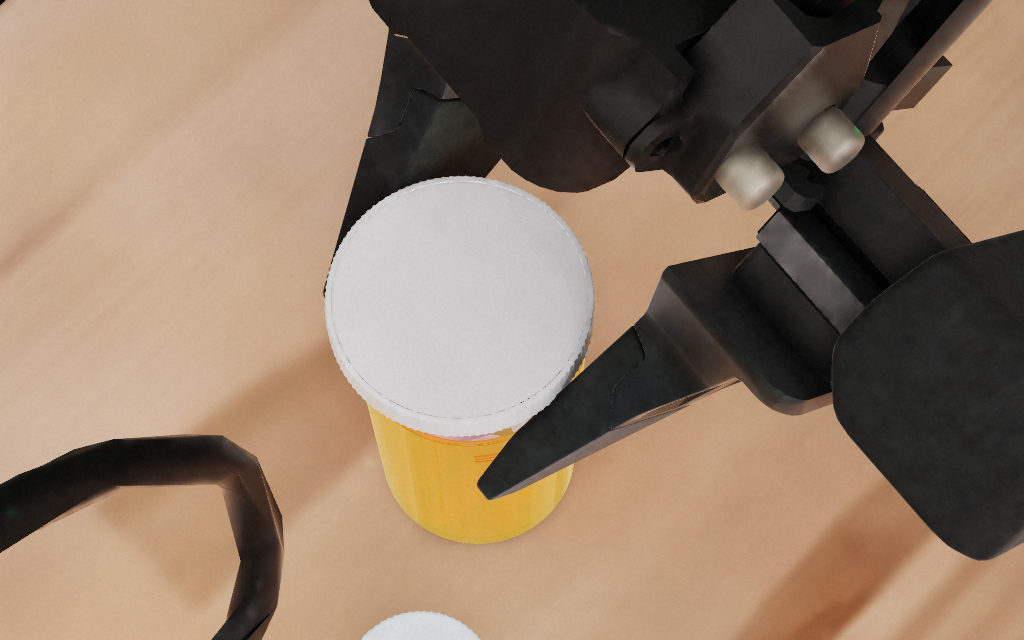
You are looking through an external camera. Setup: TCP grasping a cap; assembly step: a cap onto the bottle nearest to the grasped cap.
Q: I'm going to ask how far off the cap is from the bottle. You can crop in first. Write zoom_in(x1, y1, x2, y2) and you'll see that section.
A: zoom_in(90, 120, 600, 630)
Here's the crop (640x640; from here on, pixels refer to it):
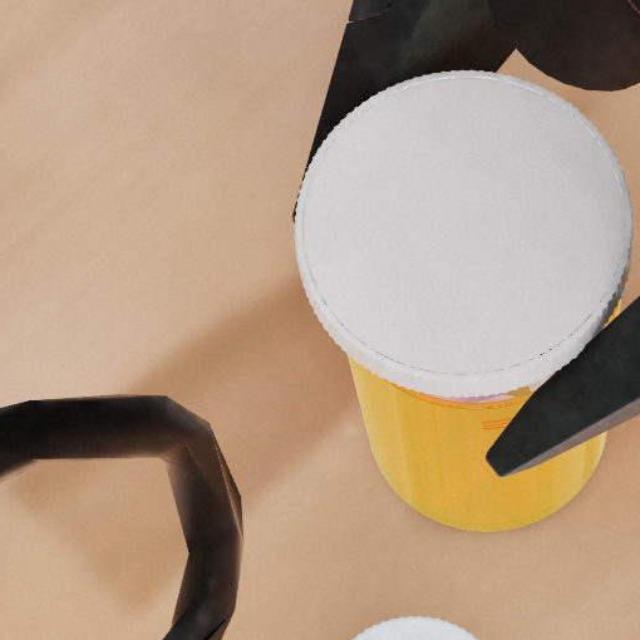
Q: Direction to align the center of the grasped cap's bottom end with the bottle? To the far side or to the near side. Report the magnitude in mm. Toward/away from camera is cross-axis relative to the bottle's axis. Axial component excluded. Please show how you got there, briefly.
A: Bottom at (465, 239), bottle at (476, 270)
Gap along the axis ≈ 15.4 mm
Pushed straight on, it lands at (468, 280)
Its miss has a component of 9.3 px to the near side
Scale that way ≈ 6.58 px/mm
Offset = 9.3 / 6.58 = 1.4 mm
Final answer: 1.4 mm to the far side
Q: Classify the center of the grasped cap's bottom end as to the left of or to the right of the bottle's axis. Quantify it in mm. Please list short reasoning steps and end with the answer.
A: Bottom at (465, 239), bottle at (476, 270)
Gap along the axis ≈ 15.4 mm
Pushed straight on, it lands at (468, 280)
Its miss has a component of 9.0 px left
Scale that way ≈ 7.07 px/mm
Offset = 9.0 / 7.07 = 1.3 mm
Final answer: 1.3 mm left
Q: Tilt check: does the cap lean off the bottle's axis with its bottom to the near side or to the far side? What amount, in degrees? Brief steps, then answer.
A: If it were straight, the cap would be seen about 22° from end-on
It's seen about 22° from end-on
Its top leans 22 - 22 = 0°
Final answer: 0 deg
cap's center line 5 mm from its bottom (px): (463, 225)
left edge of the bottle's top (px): (329, 282)
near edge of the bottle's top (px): (488, 409)
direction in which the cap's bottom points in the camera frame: [0.02, 0.37, 0.93]
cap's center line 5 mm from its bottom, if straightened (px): (464, 225)
